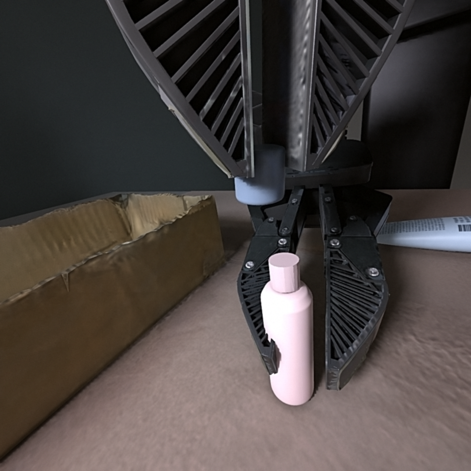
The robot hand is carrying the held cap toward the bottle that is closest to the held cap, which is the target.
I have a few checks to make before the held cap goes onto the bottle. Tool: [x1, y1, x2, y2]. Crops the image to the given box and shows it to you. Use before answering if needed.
[190, 120, 400, 330]
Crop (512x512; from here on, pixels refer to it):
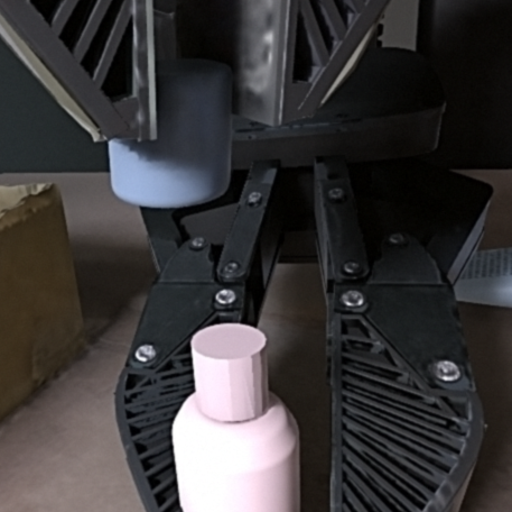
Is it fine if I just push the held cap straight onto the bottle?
No. Tilt the held cap's upper end 4.4° to the left and 6.1° further from the camera, pivoting on its lower end. Shift the held cap 6.4 mm to the right and 6.0 mm further from the camera. Then guide it straight on.
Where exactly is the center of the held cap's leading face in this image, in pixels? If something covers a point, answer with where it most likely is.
[170, 189]
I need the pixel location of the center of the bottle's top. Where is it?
[228, 340]
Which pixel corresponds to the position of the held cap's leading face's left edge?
[112, 191]
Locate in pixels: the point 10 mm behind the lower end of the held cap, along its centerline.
[168, 110]
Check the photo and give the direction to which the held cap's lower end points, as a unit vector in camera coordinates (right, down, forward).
[0.07, 0.87, 0.48]
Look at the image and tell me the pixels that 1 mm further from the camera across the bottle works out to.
3.2
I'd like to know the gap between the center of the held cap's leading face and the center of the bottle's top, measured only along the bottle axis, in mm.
26.2
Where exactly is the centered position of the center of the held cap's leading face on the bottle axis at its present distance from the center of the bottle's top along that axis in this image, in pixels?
[217, 174]
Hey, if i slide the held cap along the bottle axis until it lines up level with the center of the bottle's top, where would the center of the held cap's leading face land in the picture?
[187, 362]
